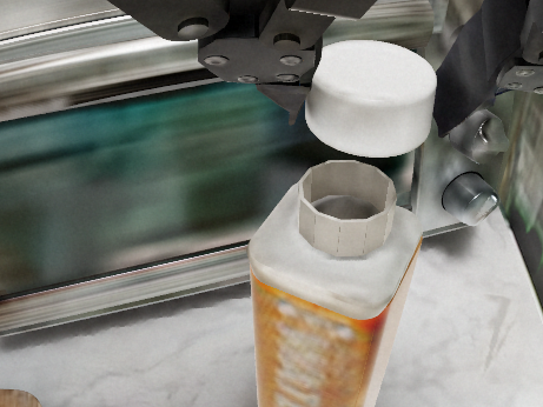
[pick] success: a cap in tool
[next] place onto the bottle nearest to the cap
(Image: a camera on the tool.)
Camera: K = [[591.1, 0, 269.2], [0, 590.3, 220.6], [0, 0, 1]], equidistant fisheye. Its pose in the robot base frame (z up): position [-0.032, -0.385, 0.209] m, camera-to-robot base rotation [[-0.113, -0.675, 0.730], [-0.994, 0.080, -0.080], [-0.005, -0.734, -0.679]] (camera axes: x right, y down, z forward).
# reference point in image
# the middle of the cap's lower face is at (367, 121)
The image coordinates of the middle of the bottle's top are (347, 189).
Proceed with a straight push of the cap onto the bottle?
No. Move the cap 4.4 mm left and 1.9 mm away from the camera. Then slide it straight on.
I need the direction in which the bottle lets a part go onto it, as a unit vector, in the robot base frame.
[0.00, 0.00, -1.00]
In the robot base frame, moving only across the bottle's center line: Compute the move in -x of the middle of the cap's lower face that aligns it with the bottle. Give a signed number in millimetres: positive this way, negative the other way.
-3.1
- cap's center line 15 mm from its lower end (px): (372, 82)
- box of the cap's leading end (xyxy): [305, 89, 429, 159]
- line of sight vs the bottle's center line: 50.7°
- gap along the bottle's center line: 31.9 mm
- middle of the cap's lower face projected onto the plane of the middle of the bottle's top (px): (359, 194)
